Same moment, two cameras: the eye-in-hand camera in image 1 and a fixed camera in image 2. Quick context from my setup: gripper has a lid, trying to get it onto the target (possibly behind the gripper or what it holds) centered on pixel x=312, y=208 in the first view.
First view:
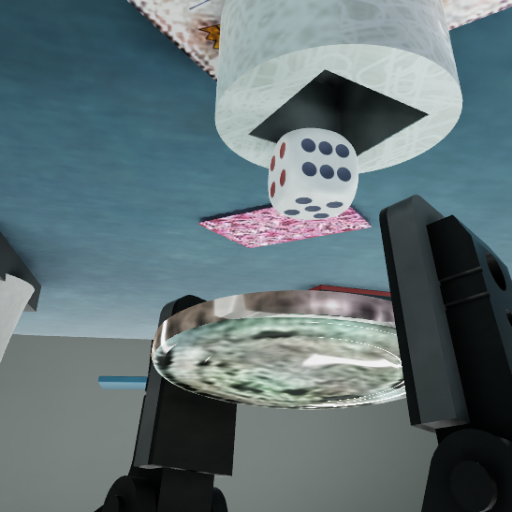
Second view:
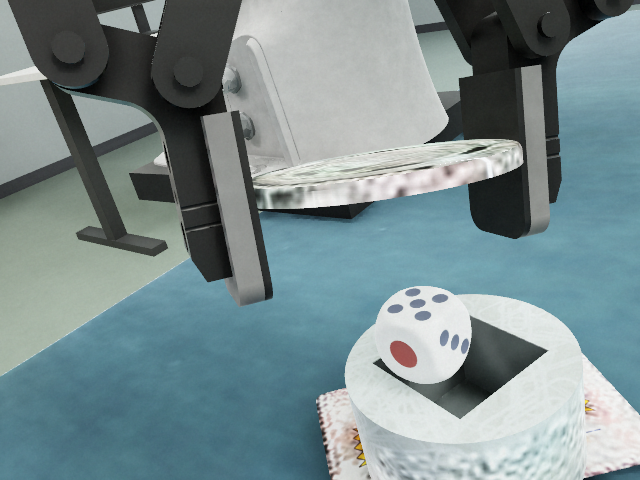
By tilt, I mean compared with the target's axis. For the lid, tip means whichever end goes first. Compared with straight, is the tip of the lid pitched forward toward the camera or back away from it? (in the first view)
The tip is pitched back away from the camera.

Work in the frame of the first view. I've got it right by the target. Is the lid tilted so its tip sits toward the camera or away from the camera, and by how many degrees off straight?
Tip away from the camera, 14°

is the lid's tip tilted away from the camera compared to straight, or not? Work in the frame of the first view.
yes

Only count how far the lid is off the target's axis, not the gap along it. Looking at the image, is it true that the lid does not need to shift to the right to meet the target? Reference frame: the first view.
No
